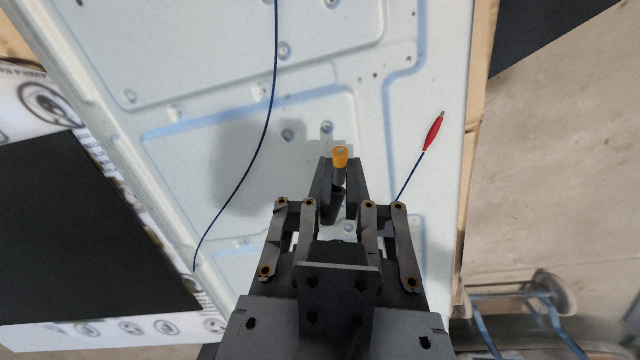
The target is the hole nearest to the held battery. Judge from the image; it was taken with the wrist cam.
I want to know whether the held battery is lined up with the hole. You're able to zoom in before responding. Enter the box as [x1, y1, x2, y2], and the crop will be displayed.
[290, 110, 390, 210]
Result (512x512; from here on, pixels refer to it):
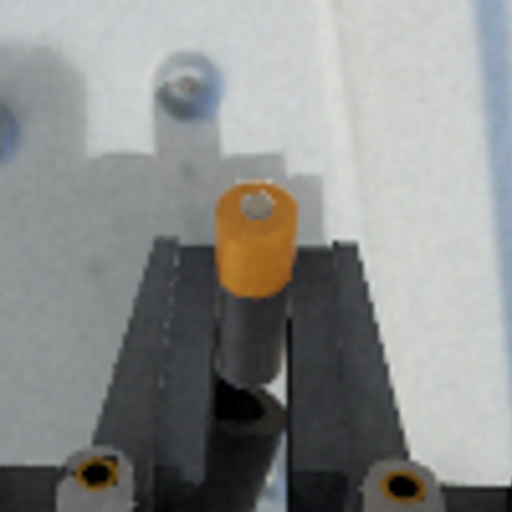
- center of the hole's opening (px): [225, 400]
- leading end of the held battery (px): [250, 363]
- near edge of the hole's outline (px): [218, 418]
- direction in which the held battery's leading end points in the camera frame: [0.06, 0.54, 0.84]
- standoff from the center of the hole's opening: 4.6 mm
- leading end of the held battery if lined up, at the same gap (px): [231, 380]
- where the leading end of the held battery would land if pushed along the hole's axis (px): [243, 382]
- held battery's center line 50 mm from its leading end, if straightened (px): [329, 134]

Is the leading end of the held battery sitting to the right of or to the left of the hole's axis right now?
right

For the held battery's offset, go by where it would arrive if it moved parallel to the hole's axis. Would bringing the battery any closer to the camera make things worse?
No

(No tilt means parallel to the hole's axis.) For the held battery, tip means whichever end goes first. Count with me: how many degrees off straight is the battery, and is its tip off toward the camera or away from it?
35 degrees, away from the camera.

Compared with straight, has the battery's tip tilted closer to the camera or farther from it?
Farther from the camera.
